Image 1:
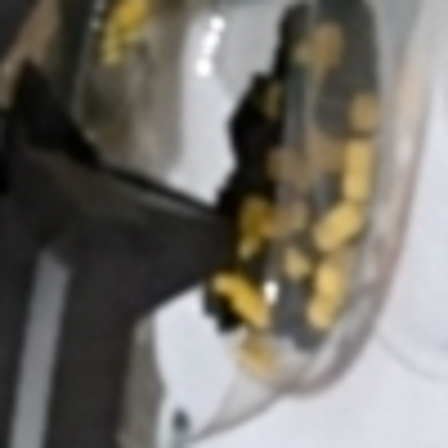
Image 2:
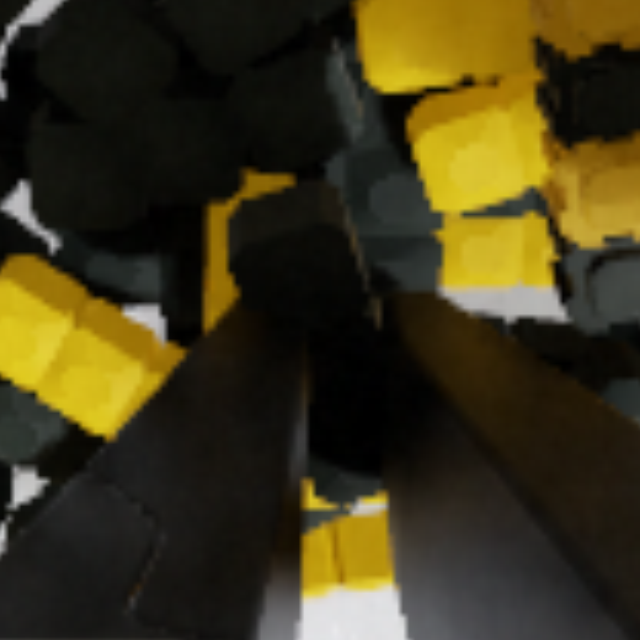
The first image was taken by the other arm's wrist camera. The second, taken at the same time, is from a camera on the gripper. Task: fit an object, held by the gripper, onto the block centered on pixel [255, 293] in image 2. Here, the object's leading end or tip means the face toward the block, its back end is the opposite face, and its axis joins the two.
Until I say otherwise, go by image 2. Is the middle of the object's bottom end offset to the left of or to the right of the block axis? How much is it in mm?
right, 4.9 mm

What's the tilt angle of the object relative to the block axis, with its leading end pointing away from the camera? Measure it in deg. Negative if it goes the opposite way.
-1

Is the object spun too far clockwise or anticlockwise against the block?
anticlockwise

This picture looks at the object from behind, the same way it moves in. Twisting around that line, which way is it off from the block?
Counterclockwise.
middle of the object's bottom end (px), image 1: [235, 231]
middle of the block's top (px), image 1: [243, 227]
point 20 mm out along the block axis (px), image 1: [187, 224]
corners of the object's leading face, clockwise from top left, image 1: [232, 187], [244, 187], [239, 277], [228, 275]
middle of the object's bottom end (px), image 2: [324, 322]
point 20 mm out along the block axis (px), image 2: [267, 446]
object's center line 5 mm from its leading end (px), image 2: [329, 359]
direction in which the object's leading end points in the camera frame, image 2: [0.00, -0.49, 0.87]
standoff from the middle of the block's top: 5.0 mm
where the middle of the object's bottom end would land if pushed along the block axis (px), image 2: [318, 288]
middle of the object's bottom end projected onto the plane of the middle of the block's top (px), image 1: [249, 232]
